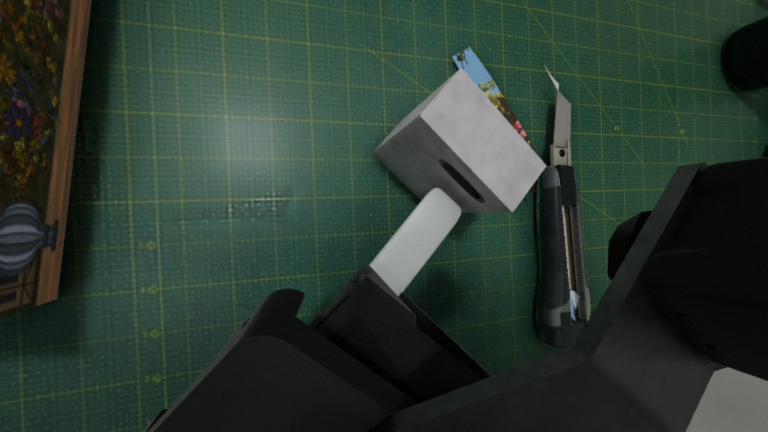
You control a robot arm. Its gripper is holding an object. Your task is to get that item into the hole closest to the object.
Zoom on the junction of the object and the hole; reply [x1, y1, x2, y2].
[380, 100, 560, 280]
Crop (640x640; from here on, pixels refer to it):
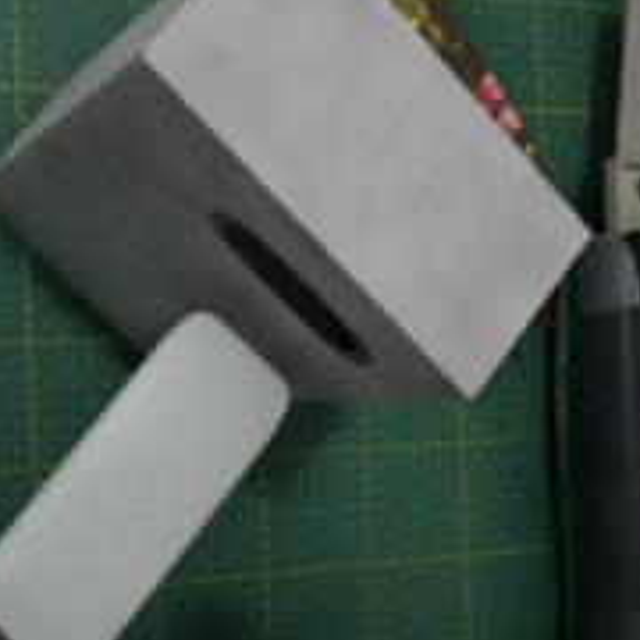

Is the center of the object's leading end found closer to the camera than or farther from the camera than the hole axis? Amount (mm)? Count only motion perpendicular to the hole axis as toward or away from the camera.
15.2 mm farther

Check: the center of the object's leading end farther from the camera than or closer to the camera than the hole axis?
farther

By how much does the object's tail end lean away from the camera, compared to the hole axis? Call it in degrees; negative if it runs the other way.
4.2

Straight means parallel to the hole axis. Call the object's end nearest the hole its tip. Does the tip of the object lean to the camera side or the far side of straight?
It leans to the camera side, by 4.2°.

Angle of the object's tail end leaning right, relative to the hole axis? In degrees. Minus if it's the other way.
-0.2
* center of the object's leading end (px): (249, 348)
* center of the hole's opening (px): (291, 290)
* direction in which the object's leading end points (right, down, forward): [0.63, -0.77, 0.12]
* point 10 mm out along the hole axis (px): (250, 342)
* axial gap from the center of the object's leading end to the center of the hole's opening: 4.8 mm
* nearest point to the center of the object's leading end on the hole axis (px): (272, 315)
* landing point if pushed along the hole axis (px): (267, 325)
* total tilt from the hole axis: 4.2 deg
